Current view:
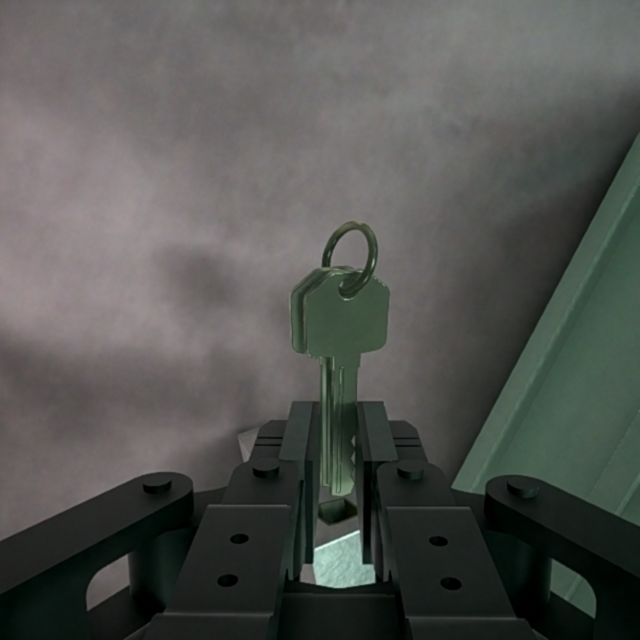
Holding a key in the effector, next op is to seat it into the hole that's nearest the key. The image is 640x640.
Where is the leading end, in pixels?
(335, 490)
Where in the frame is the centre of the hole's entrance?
(335, 510)
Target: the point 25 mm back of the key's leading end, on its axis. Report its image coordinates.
(337, 406)
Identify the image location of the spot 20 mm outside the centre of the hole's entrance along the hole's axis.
(324, 447)
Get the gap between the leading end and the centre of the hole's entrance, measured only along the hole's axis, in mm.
8.2
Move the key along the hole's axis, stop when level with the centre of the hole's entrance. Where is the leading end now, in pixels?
(340, 516)
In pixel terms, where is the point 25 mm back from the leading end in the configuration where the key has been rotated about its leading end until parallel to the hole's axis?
(321, 406)
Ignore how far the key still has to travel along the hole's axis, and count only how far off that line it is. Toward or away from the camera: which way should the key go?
Away from the camera
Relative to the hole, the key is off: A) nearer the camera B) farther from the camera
A
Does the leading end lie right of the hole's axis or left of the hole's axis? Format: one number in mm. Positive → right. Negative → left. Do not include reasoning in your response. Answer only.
1.0
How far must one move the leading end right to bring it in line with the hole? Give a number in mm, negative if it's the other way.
-1.0
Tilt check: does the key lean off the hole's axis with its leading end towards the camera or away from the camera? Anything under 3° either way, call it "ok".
ok
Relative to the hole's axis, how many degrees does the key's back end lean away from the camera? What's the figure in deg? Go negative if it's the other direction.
-1
